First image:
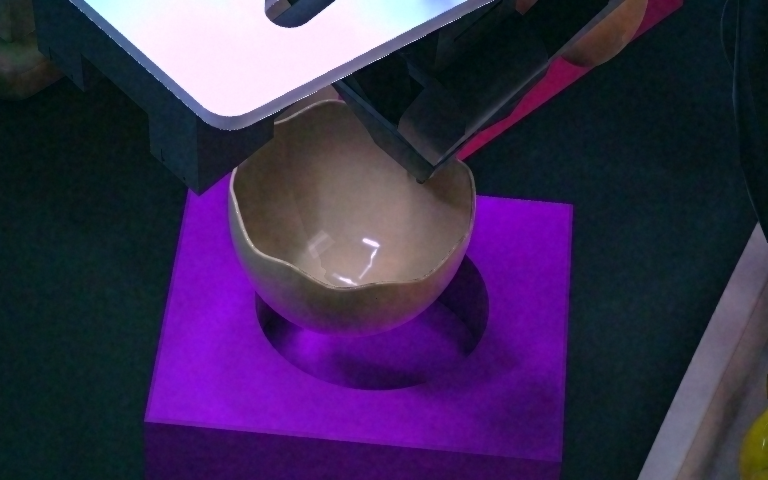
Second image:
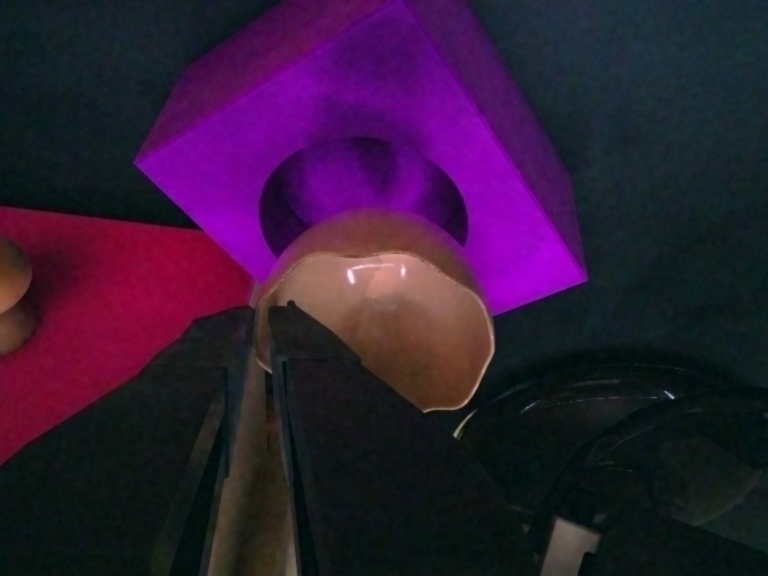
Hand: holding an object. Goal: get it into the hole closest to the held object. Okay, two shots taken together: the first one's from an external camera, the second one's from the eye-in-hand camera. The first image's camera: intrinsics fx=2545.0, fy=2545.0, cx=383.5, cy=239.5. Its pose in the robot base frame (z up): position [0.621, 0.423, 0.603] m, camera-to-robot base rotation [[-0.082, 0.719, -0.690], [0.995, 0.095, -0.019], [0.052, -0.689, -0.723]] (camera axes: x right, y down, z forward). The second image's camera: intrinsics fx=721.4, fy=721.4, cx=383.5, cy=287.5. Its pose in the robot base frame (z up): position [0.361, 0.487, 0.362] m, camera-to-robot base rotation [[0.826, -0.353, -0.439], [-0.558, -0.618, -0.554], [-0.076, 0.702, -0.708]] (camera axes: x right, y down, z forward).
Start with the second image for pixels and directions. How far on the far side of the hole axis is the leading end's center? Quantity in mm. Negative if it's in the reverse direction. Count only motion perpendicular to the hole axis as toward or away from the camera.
4.3
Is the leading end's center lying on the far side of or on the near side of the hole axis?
Far side
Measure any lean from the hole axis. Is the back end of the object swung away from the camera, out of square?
No
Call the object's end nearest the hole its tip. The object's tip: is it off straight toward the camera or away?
Away, by 4.5°.
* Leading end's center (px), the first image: [337, 293]
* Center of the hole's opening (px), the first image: [372, 300]
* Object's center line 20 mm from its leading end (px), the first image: [348, 225]
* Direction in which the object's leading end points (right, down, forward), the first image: [-0.11, 0.65, 0.75]
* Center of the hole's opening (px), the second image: [363, 226]
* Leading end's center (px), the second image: [383, 251]
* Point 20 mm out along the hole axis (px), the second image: [353, 292]
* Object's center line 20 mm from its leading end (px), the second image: [376, 313]
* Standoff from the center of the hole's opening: 2.2 mm
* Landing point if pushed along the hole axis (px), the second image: [384, 244]
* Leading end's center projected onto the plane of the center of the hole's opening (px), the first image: [337, 301]
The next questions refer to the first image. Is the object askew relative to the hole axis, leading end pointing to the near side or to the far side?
Far side
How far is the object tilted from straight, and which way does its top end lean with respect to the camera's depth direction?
2.8 degrees, top end toward the camera
